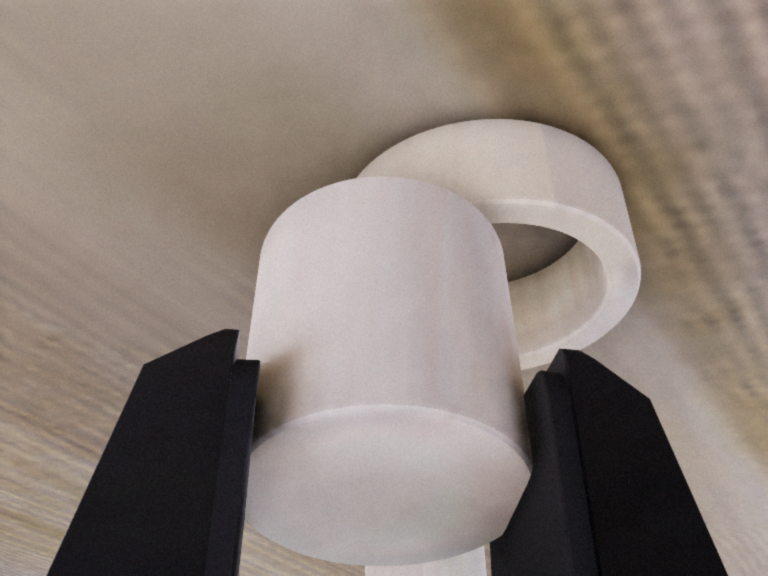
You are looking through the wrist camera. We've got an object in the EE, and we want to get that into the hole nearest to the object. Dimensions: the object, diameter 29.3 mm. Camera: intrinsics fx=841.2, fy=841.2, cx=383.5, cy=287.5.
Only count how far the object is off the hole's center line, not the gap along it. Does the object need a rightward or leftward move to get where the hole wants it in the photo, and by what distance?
Rightward, 13 mm
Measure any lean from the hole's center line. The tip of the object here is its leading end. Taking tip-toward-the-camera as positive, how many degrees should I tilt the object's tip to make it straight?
8 degrees
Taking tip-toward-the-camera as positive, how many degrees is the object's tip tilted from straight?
-8 degrees
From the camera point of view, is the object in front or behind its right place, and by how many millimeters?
In front, 17 mm
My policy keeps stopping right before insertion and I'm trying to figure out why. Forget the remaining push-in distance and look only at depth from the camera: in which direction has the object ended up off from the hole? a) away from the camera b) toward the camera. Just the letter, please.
b
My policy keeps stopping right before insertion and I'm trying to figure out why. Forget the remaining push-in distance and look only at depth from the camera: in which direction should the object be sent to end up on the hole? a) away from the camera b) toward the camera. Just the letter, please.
a
